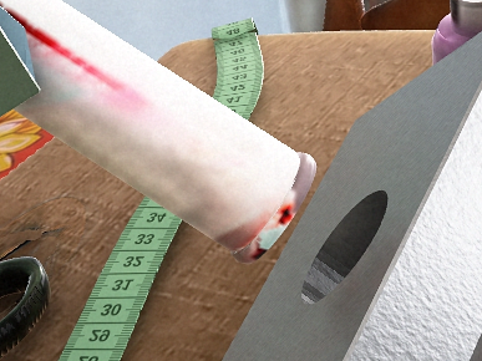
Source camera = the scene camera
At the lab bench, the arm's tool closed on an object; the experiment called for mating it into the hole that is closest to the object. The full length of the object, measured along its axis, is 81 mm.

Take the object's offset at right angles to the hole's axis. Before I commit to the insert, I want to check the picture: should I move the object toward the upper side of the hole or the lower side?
Move it toward the upper side in the picture.
